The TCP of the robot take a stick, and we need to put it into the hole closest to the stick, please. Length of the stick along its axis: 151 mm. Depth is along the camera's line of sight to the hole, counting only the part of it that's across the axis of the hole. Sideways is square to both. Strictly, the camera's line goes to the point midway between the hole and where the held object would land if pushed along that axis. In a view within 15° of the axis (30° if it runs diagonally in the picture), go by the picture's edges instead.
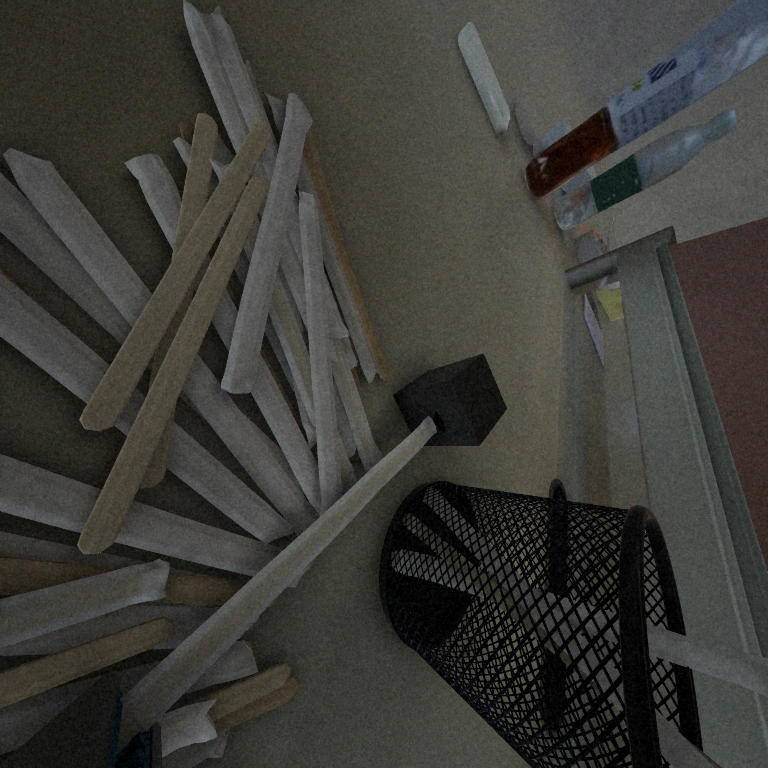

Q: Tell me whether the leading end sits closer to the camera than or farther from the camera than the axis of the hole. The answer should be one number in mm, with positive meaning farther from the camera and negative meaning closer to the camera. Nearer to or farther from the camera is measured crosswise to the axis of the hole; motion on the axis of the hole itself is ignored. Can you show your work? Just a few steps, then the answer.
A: Leading end at [433, 423], hole at [439, 422]
Gap along the axis ≈ 1.0 mm
Pushed straight in, it lands at [434, 422]
Its miss has a component of 4.2 px farther from the camera
Scale that way ≈ 1.26 px/mm
Offset = 4.2 / 1.26 = 3.3 mm
Answer: 3.3
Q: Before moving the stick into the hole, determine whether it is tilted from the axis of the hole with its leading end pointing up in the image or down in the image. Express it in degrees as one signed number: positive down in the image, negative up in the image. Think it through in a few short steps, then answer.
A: Leading end at [433, 423]
50 mm back along its center line: [369, 485]
If it were straight, that would be at [368, 484]
The difference has a component of 0.8 px down in the image
At about 2.48 px/mm, that's 0.8 / 2.48 = 0.3 mm
Its rear end leans asin(0.3 / 50) = 0° that way
Answer: 0
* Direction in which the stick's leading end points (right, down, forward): [0.66, -0.41, 0.63]
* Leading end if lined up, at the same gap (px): [438, 423]
